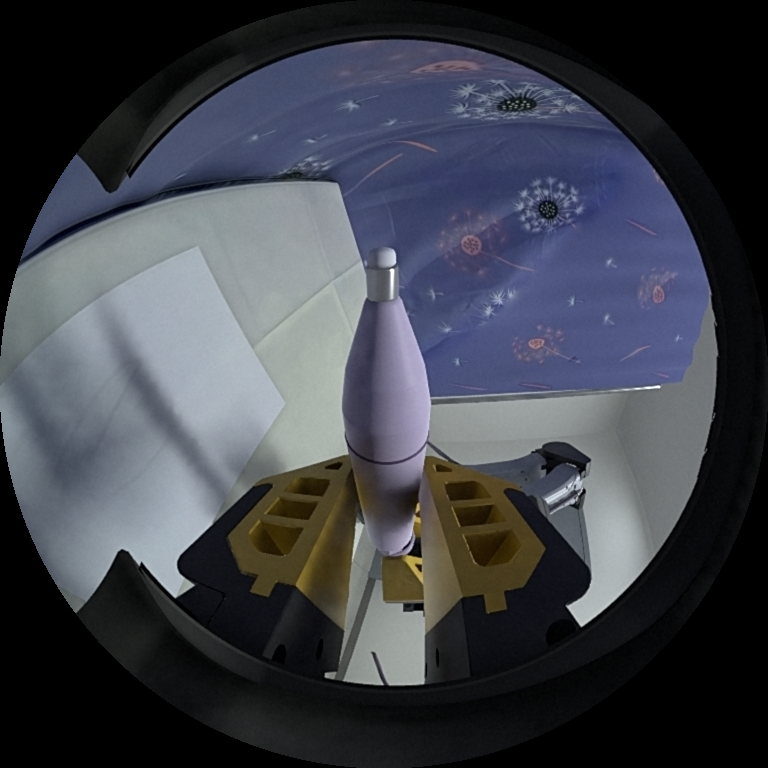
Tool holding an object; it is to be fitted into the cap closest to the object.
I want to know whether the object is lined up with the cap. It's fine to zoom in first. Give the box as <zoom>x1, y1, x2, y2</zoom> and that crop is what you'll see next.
<zoom>330, 480, 430, 580</zoom>
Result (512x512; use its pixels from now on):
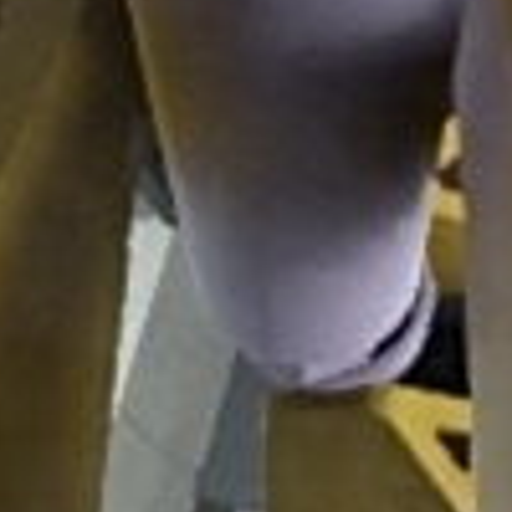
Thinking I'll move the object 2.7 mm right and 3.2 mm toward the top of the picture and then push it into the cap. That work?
No. Tilt the object's tail end 5° toward the bottom of the picture, pivoting on its leading end. Then make that move, and slide it straight in.
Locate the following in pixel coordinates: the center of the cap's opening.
(333, 288)
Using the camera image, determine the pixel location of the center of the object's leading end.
(307, 309)
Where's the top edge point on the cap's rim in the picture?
(331, 210)
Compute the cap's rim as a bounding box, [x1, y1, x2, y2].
[247, 211, 419, 368]
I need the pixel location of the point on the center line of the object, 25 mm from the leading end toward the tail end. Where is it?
(305, 224)
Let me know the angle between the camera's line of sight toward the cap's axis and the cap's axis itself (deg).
14°
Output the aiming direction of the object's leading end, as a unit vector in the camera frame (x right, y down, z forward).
[0.03, 0.79, 0.61]
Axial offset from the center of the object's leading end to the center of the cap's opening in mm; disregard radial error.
Can't tell exactly from nearly end-on: about 0 to 12 mm. A side view would settle it.
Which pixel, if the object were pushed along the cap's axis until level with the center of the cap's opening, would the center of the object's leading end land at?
(308, 317)
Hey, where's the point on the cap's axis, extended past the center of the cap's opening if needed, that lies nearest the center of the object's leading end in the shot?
(333, 280)
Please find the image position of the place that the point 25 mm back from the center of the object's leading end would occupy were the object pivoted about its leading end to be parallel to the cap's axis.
(304, 245)
